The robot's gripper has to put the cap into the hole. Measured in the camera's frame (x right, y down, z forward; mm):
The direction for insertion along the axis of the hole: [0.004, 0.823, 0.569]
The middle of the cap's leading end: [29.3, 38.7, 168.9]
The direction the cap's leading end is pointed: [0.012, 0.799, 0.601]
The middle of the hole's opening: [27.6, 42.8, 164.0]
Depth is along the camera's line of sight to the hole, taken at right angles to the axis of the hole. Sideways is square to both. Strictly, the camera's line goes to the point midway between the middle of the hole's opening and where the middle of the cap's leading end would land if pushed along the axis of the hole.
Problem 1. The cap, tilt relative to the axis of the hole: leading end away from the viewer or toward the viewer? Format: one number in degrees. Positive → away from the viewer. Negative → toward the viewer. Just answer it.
2
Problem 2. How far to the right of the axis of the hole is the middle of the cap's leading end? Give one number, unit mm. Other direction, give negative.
0.2
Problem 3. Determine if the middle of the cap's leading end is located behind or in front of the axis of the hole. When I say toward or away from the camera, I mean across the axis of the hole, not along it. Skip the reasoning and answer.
Behind
